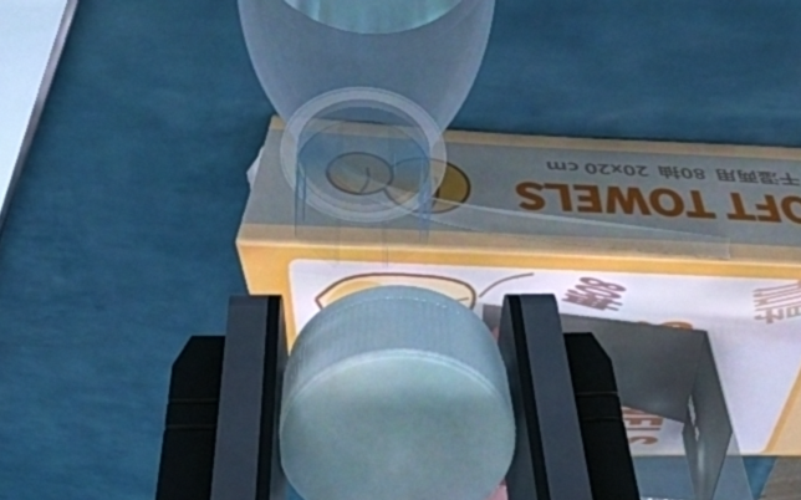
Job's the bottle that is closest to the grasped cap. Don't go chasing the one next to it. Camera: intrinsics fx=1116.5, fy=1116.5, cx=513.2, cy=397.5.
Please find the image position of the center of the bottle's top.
[363, 221]

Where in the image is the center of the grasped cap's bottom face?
[395, 376]

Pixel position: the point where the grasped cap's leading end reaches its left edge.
[286, 376]

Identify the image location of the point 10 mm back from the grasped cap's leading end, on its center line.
[397, 419]

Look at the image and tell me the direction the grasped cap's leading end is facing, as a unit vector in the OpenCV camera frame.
[-0.11, -0.60, 0.79]

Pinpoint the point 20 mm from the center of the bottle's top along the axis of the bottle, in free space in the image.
[361, 302]

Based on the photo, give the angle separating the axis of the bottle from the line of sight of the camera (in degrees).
42

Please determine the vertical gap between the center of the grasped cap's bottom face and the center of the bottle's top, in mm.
48.9

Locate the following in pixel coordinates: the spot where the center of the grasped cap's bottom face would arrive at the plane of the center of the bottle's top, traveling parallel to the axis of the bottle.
[393, 155]

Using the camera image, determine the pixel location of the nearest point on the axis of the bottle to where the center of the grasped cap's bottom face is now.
[359, 439]

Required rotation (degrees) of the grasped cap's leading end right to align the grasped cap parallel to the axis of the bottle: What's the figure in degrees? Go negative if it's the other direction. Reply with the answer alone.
1

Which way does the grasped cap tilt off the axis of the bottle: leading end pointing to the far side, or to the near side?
Far side

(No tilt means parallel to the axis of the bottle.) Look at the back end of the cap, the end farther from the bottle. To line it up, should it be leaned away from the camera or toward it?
Away

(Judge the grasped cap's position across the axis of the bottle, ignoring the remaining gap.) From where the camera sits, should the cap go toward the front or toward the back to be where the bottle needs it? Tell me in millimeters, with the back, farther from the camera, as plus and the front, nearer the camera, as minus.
+15.1 mm
